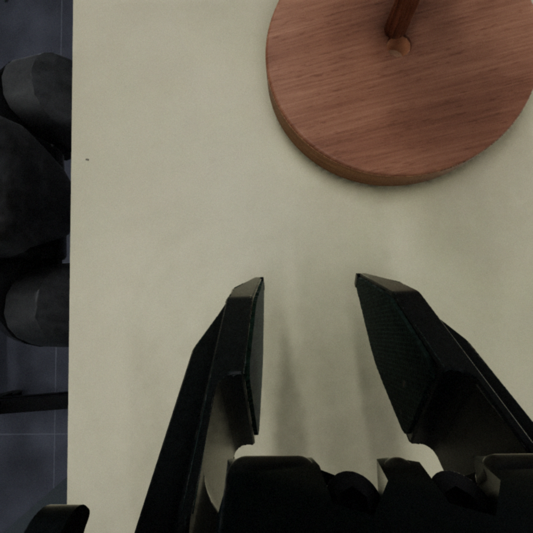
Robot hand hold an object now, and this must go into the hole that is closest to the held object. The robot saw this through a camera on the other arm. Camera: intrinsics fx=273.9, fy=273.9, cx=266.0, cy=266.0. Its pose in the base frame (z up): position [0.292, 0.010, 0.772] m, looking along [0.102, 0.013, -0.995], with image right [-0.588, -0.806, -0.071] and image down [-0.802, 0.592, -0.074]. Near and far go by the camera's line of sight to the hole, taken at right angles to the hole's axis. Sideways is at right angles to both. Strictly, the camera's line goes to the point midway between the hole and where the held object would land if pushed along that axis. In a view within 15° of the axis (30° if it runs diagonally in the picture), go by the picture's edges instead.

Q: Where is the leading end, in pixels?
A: [394, 29]

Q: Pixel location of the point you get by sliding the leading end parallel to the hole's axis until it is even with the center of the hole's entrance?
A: [394, 30]

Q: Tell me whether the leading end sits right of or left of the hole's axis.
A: left

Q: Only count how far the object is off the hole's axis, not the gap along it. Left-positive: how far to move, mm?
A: -5.4 mm

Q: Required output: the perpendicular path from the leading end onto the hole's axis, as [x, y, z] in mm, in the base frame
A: [-8.2, 3.5, 0.0]

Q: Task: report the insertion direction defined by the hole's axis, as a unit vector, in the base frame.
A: [0.00, 0.00, -1.00]

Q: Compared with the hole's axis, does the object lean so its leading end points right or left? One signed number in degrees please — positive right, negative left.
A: 1

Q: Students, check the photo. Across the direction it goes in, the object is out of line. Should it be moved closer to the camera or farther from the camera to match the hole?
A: Closer

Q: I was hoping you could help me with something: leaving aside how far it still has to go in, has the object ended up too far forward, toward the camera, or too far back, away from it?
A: back

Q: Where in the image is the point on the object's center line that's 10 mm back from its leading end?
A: [402, 11]

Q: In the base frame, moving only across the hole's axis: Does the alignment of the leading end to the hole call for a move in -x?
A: yes

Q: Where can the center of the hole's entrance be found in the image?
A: [399, 45]

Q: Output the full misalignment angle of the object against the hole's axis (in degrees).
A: 1 degree
